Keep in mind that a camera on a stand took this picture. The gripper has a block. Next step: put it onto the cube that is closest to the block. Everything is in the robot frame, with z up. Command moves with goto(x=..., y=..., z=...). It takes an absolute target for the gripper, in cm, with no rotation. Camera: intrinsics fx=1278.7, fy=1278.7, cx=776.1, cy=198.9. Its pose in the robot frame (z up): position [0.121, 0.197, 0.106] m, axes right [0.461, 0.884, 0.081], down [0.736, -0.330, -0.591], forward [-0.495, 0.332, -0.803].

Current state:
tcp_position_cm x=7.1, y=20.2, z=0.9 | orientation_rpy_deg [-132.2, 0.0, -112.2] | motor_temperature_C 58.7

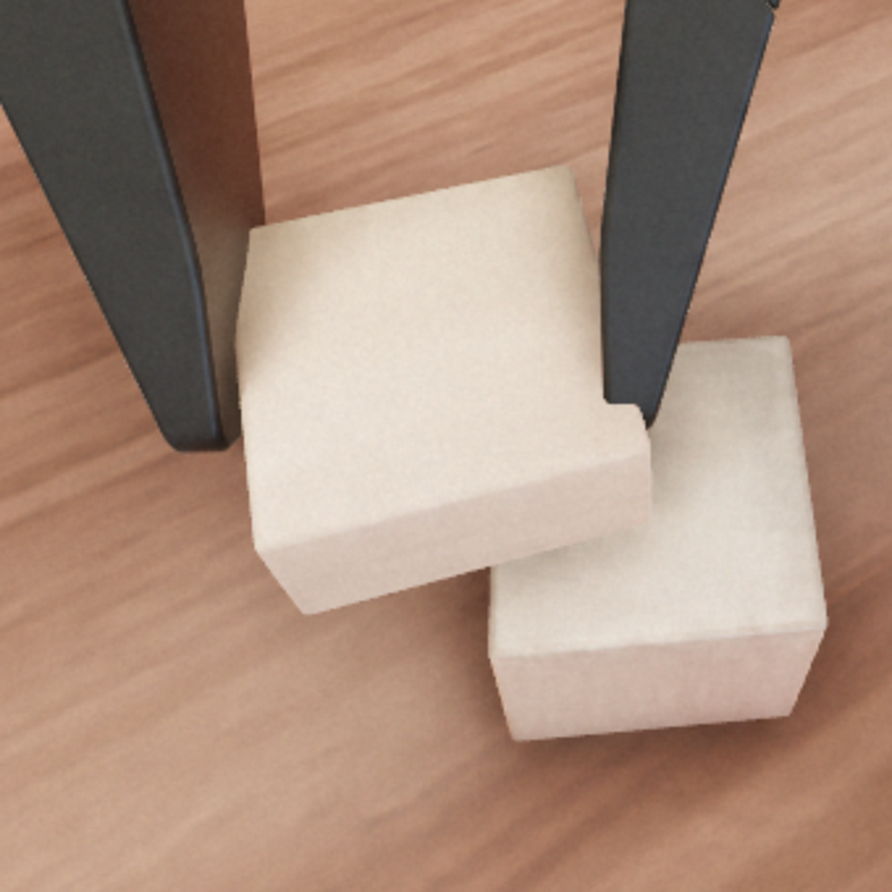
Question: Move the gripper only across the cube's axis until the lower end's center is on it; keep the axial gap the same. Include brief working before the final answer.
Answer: Now at x=7.1, y=20.2, z=0.9
Move by x=1.1, y=1.4, z=0.0
x: 7.1 + 1.1 = 8.2
y: 20.2 + 1.4 = 21.6
z: 0.9 + 0.0 = 0.9
Answer: goto(x=8.2, y=21.6, z=0.9)

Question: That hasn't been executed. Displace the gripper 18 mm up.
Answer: goto(x=7.1, y=20.2, z=2.7)
